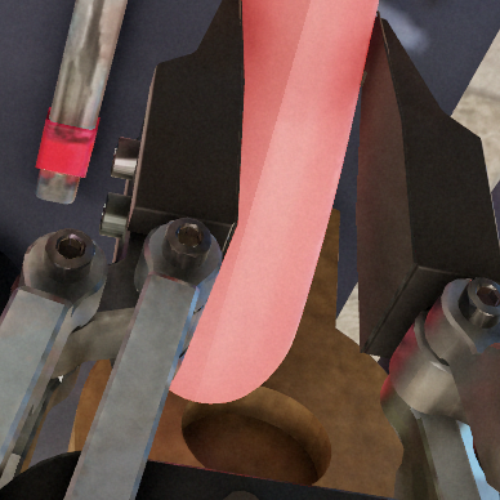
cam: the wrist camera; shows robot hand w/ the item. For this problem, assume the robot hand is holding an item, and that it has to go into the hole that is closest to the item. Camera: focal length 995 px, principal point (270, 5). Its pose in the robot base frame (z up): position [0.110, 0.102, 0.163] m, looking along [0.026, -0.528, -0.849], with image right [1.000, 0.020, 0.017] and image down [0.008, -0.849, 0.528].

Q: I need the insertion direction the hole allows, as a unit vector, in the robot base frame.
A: [-0.22, -0.98, 0.00]

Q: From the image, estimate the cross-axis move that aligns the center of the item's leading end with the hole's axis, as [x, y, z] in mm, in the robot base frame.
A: [14.1, -3.1, 3.1]

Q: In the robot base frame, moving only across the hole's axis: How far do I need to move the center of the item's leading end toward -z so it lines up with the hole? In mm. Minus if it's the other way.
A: -3

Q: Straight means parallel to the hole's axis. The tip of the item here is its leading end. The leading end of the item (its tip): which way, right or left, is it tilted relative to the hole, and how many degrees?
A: Right, 2.3°

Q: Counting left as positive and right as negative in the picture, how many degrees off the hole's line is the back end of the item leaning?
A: 2.3°

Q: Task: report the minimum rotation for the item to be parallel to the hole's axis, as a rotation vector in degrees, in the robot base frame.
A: [8, -2, 0]

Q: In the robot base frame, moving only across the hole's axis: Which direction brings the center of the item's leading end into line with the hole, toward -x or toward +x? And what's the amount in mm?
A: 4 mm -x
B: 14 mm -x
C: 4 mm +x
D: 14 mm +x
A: D

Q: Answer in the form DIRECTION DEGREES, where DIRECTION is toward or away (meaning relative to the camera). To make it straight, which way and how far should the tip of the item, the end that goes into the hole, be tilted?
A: away 8.0
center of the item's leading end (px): (198, 380)
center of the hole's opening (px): (257, 435)
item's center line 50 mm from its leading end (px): (254, 172)
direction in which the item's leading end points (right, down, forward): [-0.23, 0.90, 0.38]
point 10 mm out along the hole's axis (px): (268, 405)
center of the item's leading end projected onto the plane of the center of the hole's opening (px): (188, 412)
